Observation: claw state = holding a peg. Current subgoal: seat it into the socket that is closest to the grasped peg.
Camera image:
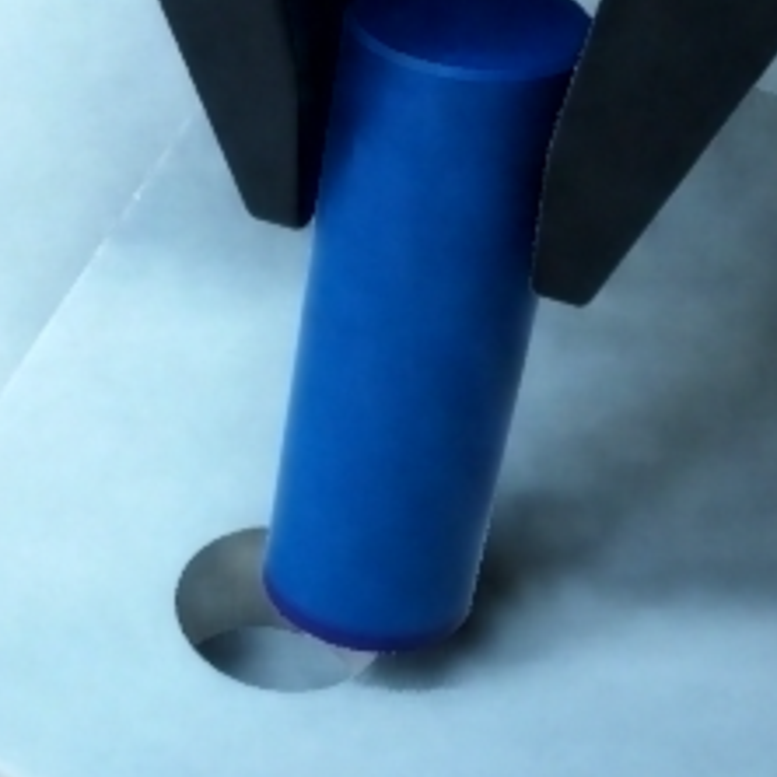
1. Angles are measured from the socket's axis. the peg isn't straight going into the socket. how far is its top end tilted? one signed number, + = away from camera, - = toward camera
+11°
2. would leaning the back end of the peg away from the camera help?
no
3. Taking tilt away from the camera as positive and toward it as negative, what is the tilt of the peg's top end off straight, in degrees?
+11°
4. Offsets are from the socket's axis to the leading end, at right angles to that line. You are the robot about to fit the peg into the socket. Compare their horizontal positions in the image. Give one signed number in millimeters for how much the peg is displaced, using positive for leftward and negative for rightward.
-6 mm
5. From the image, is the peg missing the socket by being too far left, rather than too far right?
No
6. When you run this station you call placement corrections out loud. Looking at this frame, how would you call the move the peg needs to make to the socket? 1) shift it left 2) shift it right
1
